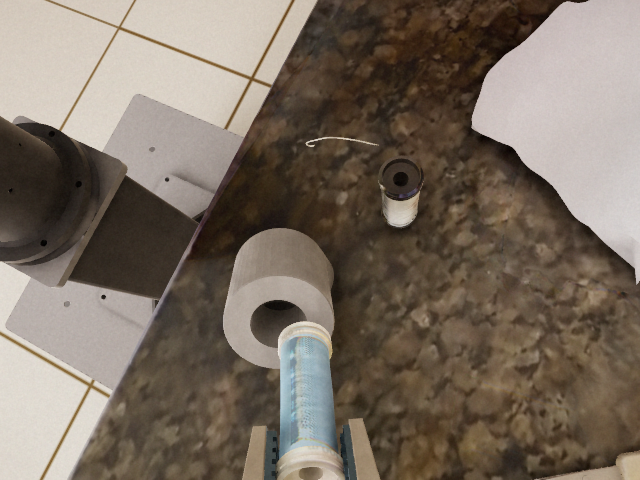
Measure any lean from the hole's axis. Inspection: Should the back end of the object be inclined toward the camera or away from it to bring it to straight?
The back end should be inclined 6° toward the camera.

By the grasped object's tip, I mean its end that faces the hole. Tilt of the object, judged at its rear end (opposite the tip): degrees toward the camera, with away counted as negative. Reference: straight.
-6°

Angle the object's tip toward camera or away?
away

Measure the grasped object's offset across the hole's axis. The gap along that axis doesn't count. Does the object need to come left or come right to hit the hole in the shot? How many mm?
Left, 10.1 mm
